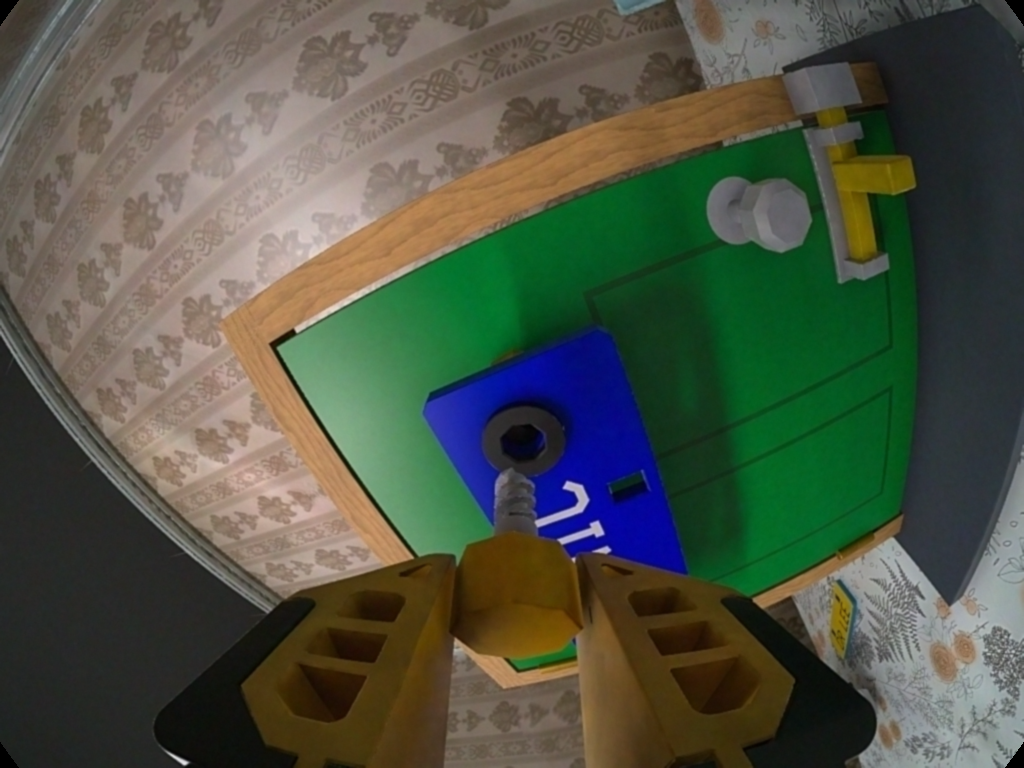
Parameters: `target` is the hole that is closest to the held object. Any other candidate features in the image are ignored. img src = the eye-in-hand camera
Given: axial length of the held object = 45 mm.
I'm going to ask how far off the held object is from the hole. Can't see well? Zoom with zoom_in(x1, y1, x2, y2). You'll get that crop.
zoom_in(400, 400, 640, 640)
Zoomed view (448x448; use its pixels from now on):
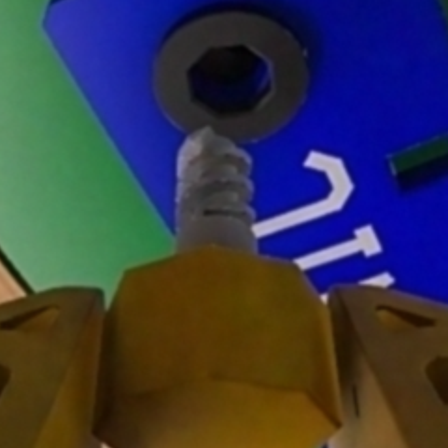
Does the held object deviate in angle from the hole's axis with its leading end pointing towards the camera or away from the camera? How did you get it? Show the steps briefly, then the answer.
If it were straight, the held object would be seen about 37° from end-on
It's seen about 43° from end-on
Its back end leans 43 - 37 = 6° away from the camera, so its leading end points towards the camera
So: towards
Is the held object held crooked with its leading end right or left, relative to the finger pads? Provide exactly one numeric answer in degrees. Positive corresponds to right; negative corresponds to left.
0
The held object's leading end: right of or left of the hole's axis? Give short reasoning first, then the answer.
Leading end at (214, 149), hole at (231, 82)
Gap along the axis ≈ 12.9 mm
Pushed straight in, it lands at (214, 100)
Its miss has a component of 17.4 px left
Scale that way ≈ 6.53 px/mm
Offset = 17.4 / 6.53 = 2.7 mm
So: left
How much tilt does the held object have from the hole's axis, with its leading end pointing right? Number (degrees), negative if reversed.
0
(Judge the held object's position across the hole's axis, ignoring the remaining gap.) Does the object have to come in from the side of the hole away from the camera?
Yes
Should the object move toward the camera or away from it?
toward
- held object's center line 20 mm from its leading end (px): (215, 258)
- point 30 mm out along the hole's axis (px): (236, 211)
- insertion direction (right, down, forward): [0.00, -0.40, 0.92]
